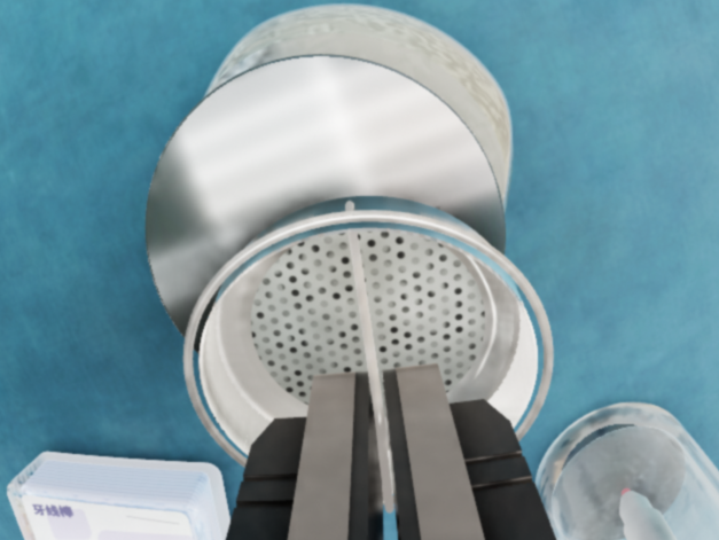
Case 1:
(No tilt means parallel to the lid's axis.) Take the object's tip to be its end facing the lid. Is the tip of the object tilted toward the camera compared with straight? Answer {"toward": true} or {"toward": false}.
{"toward": true}

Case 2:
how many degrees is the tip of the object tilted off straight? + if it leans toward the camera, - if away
+12°

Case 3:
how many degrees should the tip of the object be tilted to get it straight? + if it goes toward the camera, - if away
-12°

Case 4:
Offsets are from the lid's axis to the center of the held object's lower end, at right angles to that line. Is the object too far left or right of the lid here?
right

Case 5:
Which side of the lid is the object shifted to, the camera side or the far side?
The far side, 8.4 mm.

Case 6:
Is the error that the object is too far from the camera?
Yes

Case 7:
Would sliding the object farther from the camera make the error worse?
Yes

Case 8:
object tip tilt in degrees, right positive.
-5

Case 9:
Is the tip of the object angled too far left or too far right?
Too far left
